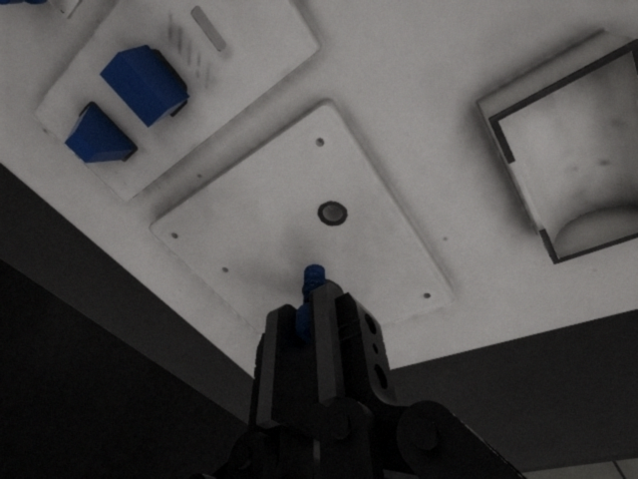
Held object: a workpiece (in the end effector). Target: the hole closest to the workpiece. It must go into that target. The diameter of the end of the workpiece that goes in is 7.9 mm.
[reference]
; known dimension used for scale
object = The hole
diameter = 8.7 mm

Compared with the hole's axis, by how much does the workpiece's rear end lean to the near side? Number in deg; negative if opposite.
-1
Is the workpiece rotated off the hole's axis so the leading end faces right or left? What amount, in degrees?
11° left
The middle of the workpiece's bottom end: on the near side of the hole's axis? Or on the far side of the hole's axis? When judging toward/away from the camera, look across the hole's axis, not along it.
Far side
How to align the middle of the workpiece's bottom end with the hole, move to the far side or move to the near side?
Near side
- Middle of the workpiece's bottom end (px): (314, 270)
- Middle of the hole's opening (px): (332, 214)
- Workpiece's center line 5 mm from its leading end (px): (314, 280)
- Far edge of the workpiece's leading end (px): (312, 278)
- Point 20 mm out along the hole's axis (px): (325, 241)
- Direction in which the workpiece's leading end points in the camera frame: [-0.01, -0.64, 0.77]
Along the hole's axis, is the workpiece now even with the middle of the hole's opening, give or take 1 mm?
No
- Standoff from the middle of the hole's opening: 29.3 mm
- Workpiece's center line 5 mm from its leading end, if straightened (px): (312, 279)
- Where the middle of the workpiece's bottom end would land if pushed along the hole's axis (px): (326, 227)
